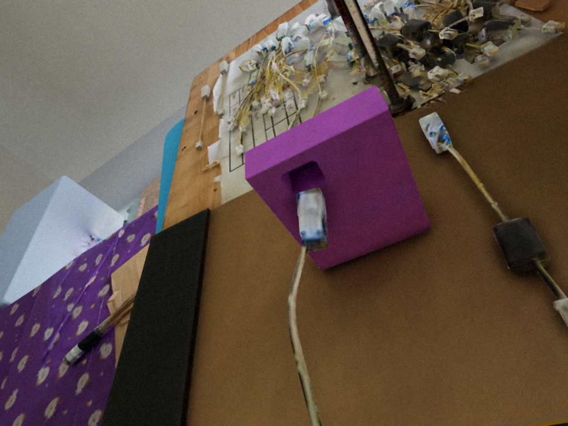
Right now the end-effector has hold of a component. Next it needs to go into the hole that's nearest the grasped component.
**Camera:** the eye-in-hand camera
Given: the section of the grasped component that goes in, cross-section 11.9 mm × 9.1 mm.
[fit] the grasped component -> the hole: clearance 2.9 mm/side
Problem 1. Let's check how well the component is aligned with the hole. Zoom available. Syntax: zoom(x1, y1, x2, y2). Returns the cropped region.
zoom(230, 140, 390, 300)
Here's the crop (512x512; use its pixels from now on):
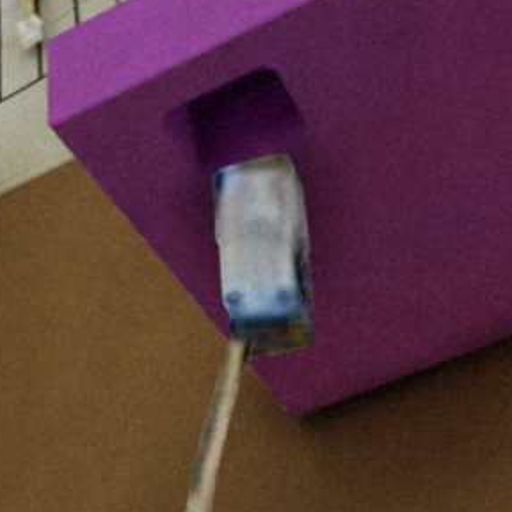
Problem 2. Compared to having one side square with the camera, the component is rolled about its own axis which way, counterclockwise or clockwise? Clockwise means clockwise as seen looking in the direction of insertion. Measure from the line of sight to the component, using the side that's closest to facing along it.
Counterclockwise
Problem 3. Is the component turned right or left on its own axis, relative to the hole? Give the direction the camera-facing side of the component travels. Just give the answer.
Right
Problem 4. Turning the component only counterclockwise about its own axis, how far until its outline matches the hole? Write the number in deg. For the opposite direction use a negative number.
7
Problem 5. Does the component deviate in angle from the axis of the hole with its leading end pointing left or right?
Right
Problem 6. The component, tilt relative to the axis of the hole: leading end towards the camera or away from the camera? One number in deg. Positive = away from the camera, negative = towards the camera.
-3
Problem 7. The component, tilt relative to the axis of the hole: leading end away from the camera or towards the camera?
Towards
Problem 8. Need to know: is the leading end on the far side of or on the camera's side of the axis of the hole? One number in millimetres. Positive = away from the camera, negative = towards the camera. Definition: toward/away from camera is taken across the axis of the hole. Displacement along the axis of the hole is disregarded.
10
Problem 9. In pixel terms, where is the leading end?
(257, 177)
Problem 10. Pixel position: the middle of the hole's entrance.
(235, 125)
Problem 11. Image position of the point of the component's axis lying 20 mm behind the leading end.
(271, 283)
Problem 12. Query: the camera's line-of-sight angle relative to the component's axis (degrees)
46
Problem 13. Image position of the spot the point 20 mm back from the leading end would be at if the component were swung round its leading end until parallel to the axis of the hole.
(277, 277)
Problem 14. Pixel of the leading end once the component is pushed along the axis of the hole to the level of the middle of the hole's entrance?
(255, 171)
